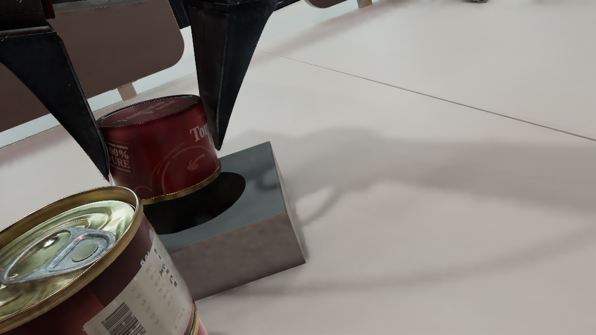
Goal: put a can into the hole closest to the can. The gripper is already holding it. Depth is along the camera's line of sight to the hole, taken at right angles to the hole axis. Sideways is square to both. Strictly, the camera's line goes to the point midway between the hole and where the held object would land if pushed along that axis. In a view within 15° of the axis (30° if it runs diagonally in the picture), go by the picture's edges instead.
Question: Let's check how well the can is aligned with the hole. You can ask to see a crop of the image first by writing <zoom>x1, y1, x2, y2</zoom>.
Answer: <zoom>90, 40, 320, 270</zoom>
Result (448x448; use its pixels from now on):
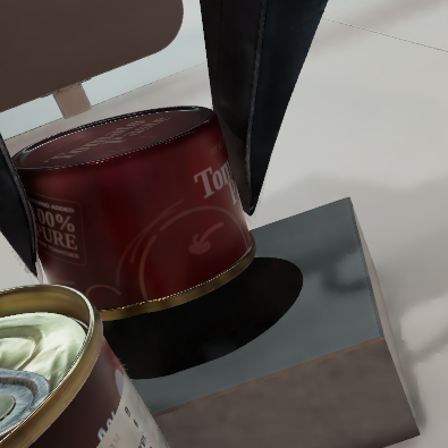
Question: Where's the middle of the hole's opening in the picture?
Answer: [201, 312]
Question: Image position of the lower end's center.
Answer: [157, 273]
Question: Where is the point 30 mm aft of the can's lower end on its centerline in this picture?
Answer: [123, 167]
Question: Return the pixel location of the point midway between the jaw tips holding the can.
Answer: [145, 238]
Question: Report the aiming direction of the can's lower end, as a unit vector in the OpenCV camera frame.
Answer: [0.18, 0.91, 0.37]
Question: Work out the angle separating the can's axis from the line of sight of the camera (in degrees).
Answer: 70.3°
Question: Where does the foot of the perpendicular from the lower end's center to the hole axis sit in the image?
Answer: [187, 282]
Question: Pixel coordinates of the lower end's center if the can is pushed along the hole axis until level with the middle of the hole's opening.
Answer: [170, 302]
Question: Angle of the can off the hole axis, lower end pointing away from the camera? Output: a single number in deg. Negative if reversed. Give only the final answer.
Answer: -1.0
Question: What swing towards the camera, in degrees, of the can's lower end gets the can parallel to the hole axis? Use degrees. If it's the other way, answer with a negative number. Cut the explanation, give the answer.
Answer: -1.0
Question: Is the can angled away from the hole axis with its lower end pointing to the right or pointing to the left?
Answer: Left
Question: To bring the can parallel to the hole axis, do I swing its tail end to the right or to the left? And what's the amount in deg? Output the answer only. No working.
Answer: Left, 7.5°
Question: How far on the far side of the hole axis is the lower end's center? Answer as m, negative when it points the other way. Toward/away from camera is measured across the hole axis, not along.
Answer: 0.015
